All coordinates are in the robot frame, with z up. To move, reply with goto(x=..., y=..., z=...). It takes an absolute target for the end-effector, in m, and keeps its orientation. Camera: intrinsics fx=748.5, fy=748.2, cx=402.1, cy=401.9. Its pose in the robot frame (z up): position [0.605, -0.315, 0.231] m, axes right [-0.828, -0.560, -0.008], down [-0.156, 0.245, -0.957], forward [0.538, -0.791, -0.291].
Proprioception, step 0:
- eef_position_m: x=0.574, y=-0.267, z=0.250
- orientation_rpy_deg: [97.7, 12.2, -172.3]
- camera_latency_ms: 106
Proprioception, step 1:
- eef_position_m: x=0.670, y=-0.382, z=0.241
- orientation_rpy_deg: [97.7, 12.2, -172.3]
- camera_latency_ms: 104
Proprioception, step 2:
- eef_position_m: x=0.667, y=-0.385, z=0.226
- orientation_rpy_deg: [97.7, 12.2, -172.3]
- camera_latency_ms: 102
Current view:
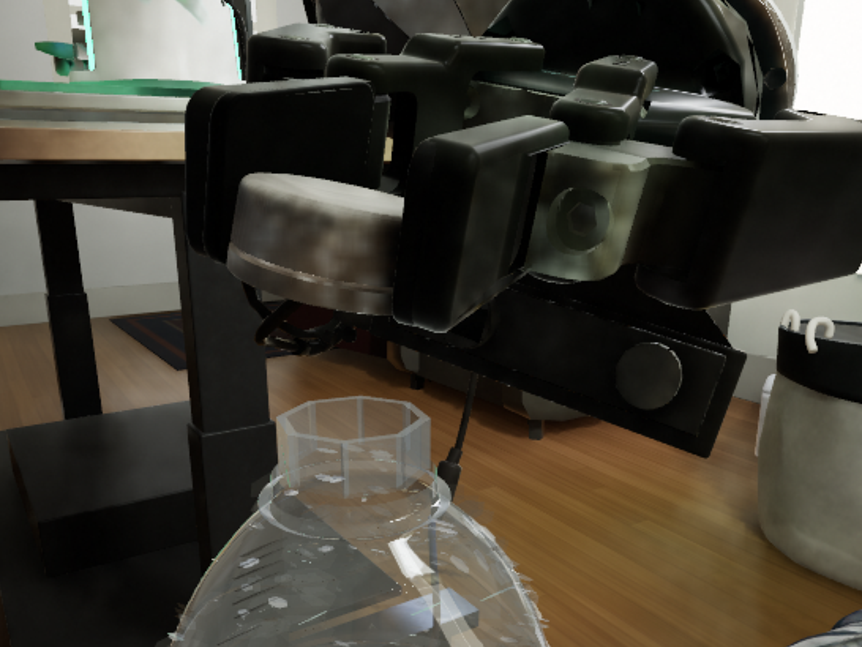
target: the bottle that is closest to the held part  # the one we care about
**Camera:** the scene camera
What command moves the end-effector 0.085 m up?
goto(x=0.667, y=-0.385, z=0.311)
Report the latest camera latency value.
102 ms
